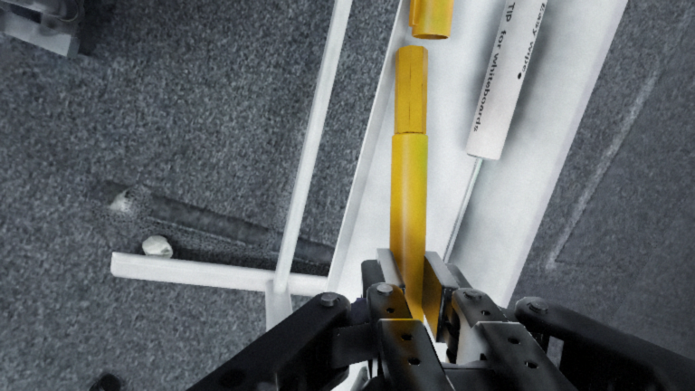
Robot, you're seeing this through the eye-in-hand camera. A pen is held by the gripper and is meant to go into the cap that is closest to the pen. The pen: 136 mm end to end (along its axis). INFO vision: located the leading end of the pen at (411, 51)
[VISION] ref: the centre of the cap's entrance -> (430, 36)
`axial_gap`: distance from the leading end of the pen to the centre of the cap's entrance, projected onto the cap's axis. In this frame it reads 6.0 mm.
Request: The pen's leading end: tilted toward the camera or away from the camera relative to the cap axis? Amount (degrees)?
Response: 15 degrees away

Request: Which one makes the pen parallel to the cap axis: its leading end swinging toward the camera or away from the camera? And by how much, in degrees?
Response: 15 degrees toward

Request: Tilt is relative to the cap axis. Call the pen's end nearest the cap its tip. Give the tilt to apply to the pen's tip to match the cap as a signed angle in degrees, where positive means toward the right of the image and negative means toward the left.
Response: +5°

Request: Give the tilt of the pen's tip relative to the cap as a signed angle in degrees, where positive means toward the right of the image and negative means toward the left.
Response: -5°
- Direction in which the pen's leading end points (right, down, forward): [0.02, -1.00, -0.02]
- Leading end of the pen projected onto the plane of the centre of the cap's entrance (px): (413, 36)
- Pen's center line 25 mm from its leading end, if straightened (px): (405, 110)
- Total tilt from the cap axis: 15 degrees
